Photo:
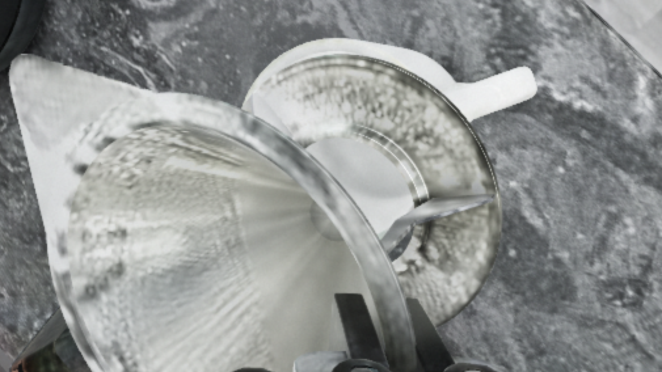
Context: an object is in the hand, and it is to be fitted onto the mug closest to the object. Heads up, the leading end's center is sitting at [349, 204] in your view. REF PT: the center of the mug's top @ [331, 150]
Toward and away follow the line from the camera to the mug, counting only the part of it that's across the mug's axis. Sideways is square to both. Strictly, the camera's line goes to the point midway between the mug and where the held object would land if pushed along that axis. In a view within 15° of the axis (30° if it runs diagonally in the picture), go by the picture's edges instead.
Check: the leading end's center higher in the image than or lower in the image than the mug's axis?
Lower
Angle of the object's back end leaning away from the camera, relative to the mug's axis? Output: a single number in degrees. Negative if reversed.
+11
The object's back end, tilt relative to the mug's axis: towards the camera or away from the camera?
Away
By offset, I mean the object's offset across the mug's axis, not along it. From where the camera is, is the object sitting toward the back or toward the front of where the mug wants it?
front
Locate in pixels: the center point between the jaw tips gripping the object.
[370, 331]
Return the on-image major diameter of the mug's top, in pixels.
216
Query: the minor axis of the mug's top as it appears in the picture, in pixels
203
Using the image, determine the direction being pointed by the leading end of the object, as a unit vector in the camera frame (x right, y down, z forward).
[0.52, -0.35, 0.78]
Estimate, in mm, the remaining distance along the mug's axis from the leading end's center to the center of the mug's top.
23.6 mm
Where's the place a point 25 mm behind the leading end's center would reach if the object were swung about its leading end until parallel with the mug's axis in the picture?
[324, 221]
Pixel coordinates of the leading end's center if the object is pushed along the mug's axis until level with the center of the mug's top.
[368, 191]
